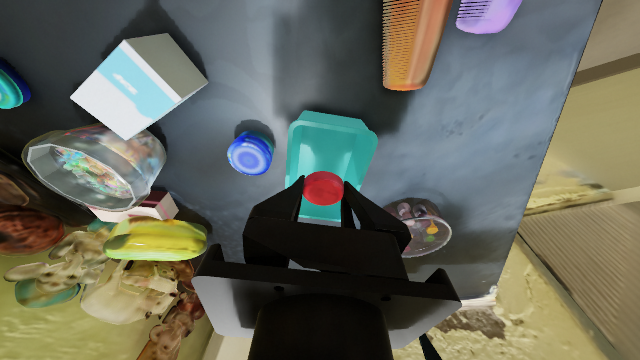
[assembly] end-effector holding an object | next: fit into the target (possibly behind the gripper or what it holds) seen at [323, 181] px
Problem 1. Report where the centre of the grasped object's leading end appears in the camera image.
(323, 185)
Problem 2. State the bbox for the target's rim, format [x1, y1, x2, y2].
[286, 123, 375, 220]
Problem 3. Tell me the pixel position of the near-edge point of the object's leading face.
(323, 170)
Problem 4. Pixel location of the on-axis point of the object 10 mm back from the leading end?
(322, 194)
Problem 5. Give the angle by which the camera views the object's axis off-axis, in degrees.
48.4
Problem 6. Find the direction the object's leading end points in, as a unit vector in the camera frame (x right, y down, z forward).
[0.06, -0.73, 0.68]
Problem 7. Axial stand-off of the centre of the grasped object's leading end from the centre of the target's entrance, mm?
5.5 mm
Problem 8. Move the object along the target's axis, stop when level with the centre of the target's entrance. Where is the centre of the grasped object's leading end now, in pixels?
(323, 180)
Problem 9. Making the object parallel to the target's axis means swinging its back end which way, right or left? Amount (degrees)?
1.1° right
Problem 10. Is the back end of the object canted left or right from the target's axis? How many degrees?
1.1° left
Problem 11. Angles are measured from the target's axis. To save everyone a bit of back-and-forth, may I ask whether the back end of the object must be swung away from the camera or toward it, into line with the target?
Toward
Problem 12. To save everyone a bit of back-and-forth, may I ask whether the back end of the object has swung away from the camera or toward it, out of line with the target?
Away
